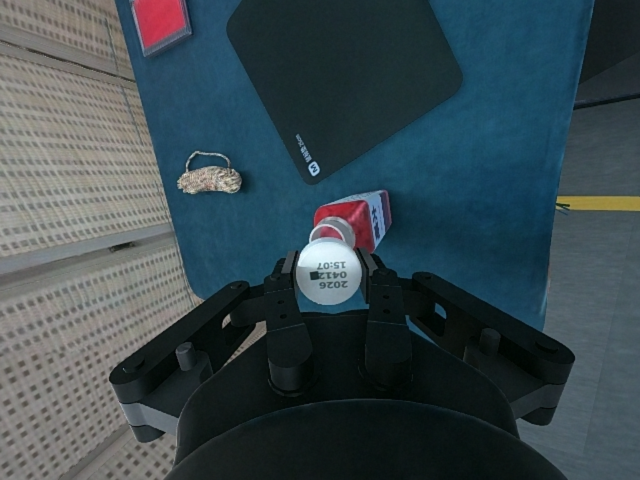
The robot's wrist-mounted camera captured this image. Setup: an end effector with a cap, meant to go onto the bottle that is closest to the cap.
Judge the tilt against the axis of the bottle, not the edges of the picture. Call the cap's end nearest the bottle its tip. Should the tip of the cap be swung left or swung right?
It should be swung right.
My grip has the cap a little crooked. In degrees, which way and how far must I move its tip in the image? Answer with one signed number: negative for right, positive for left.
-24°
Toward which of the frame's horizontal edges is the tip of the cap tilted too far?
Toward the bottom edge
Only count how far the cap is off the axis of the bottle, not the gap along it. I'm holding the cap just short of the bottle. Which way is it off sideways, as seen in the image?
Right.
